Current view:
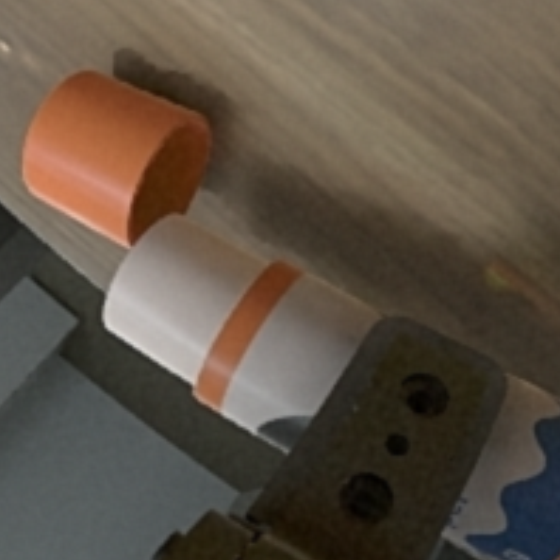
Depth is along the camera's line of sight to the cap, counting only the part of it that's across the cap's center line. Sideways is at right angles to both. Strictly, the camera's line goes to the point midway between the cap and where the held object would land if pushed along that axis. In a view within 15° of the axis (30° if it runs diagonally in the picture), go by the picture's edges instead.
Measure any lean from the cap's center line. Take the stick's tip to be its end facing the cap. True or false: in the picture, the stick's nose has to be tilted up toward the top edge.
False
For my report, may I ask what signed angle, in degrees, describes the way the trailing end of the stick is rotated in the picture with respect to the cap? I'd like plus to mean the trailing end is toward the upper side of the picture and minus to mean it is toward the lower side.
-3.4°
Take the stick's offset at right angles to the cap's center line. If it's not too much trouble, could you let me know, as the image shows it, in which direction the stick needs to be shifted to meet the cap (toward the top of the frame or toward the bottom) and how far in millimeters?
Toward the top of the frame, 16.4 mm
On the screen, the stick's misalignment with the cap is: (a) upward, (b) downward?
(b) downward
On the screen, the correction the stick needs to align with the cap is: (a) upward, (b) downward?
(a) upward
